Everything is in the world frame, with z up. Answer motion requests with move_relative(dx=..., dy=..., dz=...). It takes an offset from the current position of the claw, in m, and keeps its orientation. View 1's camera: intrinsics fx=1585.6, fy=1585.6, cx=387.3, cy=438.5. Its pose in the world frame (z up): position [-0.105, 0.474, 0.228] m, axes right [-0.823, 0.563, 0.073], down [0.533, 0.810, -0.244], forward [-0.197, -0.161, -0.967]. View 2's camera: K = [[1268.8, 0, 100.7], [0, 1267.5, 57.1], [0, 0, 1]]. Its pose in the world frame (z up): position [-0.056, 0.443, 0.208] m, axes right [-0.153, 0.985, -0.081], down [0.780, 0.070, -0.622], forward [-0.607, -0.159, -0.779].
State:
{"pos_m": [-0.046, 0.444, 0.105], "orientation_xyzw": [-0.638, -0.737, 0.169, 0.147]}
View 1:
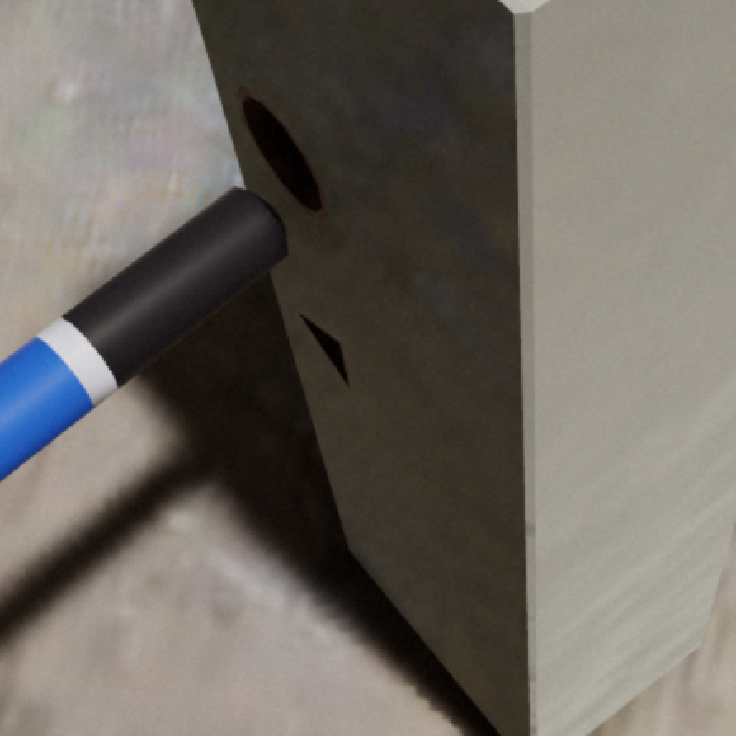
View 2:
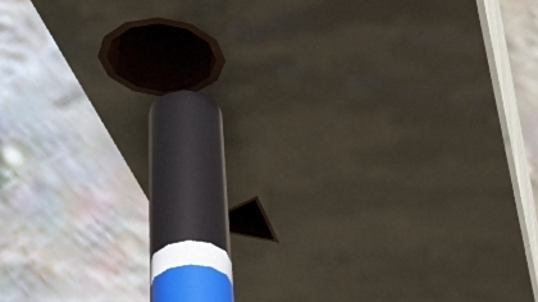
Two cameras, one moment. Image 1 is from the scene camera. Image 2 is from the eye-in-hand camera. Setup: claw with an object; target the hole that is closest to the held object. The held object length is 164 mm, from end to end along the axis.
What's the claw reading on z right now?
0.105
